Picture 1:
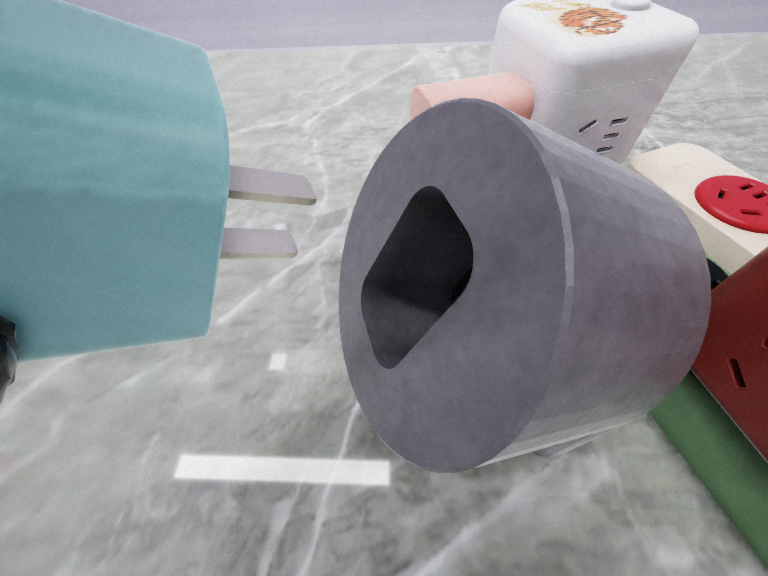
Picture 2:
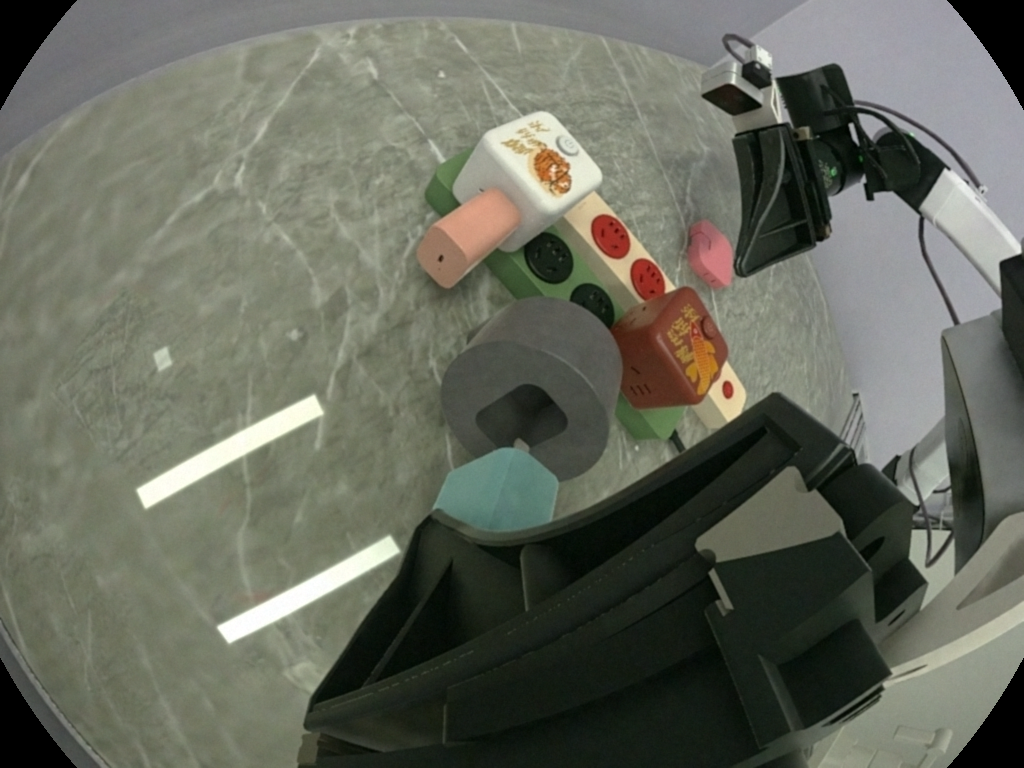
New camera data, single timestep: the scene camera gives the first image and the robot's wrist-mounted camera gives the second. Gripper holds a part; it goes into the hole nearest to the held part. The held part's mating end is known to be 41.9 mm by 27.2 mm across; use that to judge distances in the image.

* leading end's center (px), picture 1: (303, 219)
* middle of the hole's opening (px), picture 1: (403, 283)
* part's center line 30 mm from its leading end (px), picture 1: (85, 205)
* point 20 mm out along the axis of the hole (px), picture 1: (324, 276)
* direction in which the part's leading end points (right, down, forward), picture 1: [0.82, -0.06, 0.57]
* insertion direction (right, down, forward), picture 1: [0.86, 0.06, 0.50]
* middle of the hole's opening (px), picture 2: (519, 421)
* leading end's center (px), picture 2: (511, 447)
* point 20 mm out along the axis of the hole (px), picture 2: (504, 450)
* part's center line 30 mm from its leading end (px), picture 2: (490, 512)
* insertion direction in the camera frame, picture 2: [0.34, -0.54, 0.77]
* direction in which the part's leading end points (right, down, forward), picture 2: [0.24, -0.64, 0.73]
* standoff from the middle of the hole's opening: 27.1 mm
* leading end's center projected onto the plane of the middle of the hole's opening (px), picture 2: (532, 406)
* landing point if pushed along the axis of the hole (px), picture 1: (422, 239)

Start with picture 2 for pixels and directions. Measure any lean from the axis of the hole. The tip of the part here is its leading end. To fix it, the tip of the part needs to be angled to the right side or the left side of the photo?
It needs to be angled to the right side.

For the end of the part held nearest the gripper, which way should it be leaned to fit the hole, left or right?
left

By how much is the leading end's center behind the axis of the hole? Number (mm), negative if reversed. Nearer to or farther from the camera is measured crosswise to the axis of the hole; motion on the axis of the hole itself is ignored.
-11.6

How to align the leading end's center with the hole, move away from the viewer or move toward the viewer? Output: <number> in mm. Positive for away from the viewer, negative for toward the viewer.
11.6

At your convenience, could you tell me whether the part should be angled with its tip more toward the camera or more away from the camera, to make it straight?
Away
